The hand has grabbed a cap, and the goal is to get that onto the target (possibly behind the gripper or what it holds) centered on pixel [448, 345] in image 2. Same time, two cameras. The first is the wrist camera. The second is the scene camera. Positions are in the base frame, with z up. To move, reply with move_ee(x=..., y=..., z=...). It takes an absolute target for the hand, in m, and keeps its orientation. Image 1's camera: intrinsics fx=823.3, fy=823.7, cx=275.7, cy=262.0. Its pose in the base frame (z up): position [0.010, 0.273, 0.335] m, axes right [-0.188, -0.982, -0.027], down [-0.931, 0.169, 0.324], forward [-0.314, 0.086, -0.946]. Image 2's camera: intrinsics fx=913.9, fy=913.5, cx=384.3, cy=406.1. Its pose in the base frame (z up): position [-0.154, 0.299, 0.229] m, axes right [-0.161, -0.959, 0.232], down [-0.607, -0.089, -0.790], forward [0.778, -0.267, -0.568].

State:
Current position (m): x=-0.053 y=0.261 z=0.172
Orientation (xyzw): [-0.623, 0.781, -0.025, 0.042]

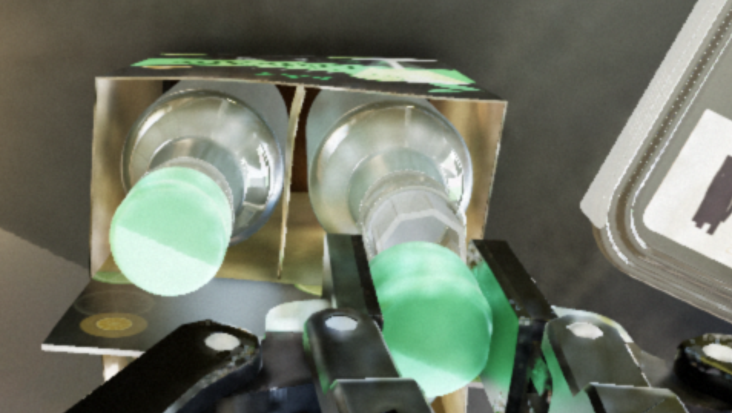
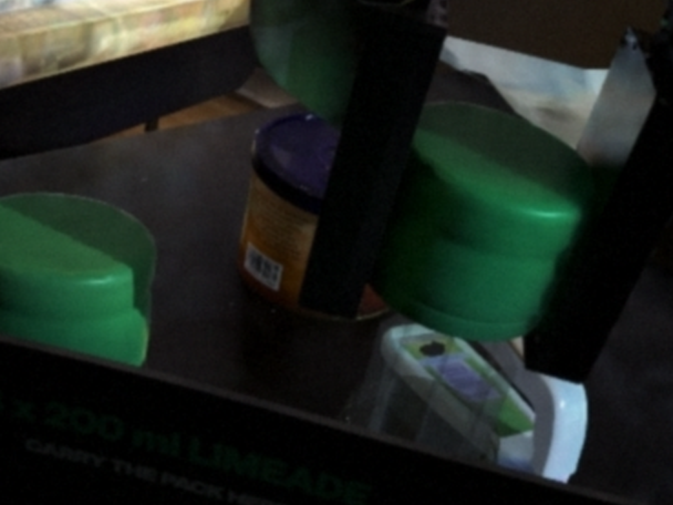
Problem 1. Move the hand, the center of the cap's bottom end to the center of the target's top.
move_ee(x=-0.048, y=0.257, z=0.159)
